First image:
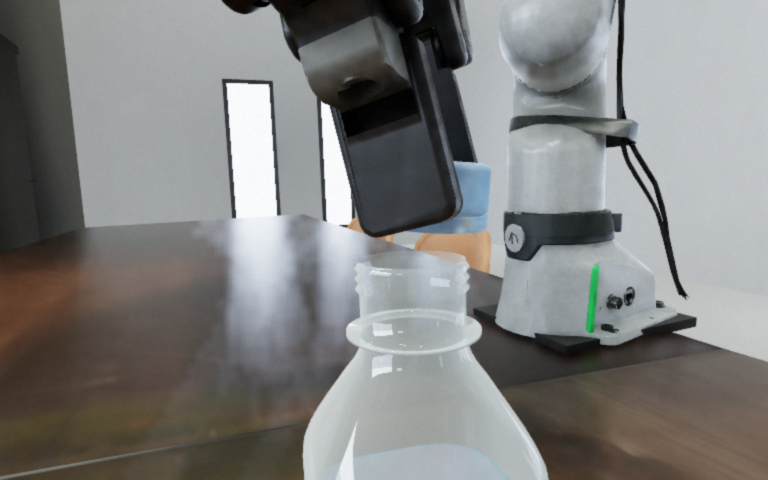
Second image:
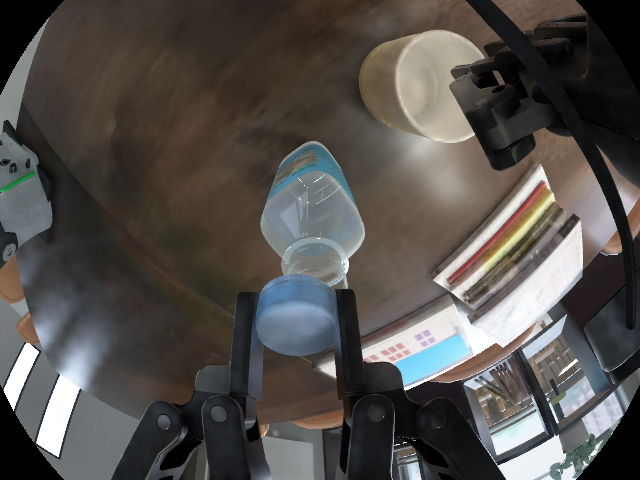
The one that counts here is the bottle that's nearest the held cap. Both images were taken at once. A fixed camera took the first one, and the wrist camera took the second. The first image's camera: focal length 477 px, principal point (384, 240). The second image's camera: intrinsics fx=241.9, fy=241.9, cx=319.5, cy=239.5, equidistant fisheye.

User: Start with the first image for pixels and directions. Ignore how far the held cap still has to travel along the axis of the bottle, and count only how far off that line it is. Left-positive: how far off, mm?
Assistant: -3.0 mm
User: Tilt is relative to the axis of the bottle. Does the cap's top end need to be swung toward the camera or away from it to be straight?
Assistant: The top end needs to be swung away from the camera.
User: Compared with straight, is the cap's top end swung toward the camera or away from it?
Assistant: The top end is swung toward the camera.
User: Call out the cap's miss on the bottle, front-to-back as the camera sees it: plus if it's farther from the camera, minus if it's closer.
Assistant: +7.4 mm
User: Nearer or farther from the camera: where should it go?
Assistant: nearer
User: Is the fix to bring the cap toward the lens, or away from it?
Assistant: Toward the lens, 7.4 mm.
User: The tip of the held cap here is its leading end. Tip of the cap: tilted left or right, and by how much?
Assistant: Left by 6°
